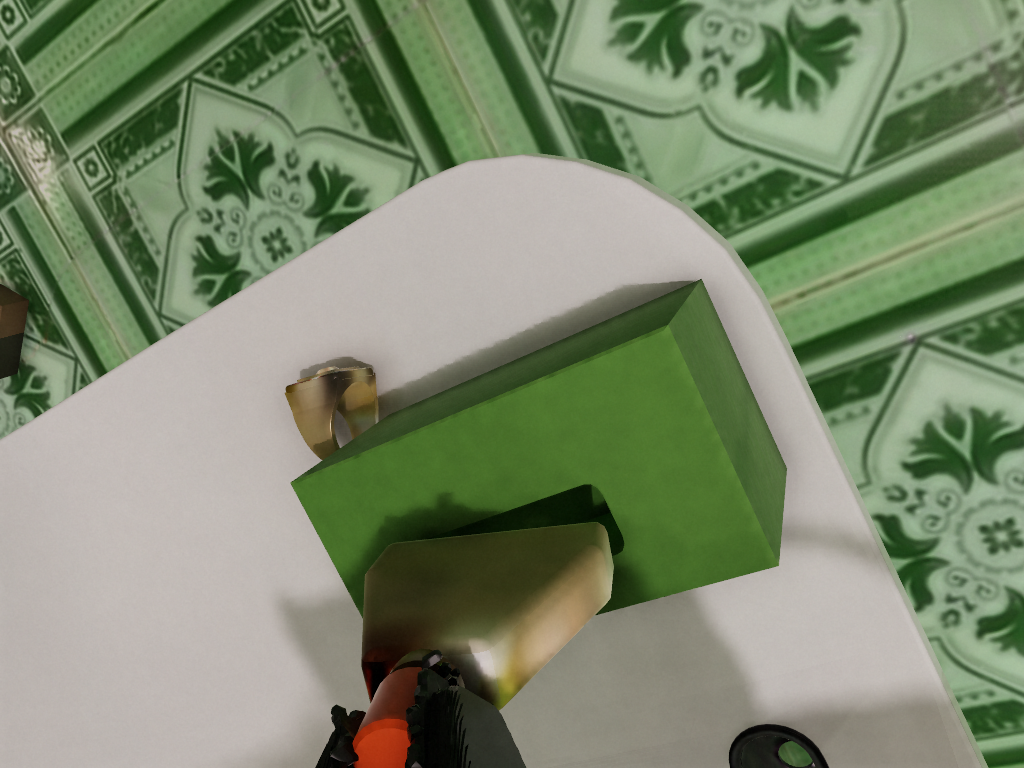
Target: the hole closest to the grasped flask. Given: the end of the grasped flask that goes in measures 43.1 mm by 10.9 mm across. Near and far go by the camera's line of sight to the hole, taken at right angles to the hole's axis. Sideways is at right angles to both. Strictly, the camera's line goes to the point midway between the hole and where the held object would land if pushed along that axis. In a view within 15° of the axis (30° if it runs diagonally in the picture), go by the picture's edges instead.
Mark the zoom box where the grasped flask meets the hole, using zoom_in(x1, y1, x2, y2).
zoom_in(240, 238, 770, 768)
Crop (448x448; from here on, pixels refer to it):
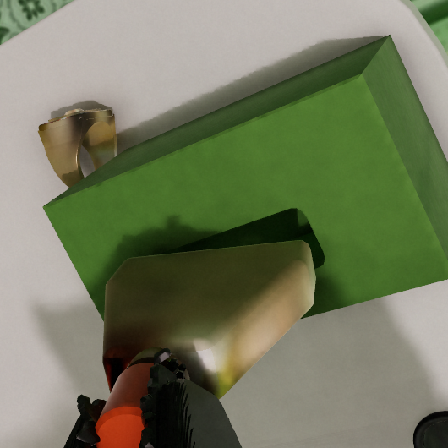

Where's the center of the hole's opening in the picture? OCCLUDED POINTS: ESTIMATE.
(222, 265)

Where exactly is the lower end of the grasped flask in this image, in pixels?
(218, 268)

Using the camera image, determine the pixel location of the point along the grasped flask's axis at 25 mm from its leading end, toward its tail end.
(187, 324)

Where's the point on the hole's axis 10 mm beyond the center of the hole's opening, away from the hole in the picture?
(206, 287)

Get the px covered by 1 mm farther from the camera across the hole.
3.7

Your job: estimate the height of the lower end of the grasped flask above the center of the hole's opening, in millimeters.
2.9

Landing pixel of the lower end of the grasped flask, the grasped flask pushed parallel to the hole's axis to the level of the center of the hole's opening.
(223, 262)

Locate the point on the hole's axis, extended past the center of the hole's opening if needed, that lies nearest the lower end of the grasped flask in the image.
(217, 271)

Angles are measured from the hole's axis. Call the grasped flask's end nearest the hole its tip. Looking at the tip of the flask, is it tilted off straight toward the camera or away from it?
Away

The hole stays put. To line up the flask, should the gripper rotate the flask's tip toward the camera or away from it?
Rotate the tip 8° toward the camera.

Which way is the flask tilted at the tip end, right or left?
Left

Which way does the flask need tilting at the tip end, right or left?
Right

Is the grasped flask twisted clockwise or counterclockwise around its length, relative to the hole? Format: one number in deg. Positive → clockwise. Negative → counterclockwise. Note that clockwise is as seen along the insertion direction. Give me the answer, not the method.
15

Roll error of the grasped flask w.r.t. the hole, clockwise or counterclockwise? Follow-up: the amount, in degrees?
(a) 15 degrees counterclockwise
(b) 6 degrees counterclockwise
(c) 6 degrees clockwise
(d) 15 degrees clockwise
d

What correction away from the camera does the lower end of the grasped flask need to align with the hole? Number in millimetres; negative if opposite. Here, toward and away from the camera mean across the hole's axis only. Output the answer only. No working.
0.6
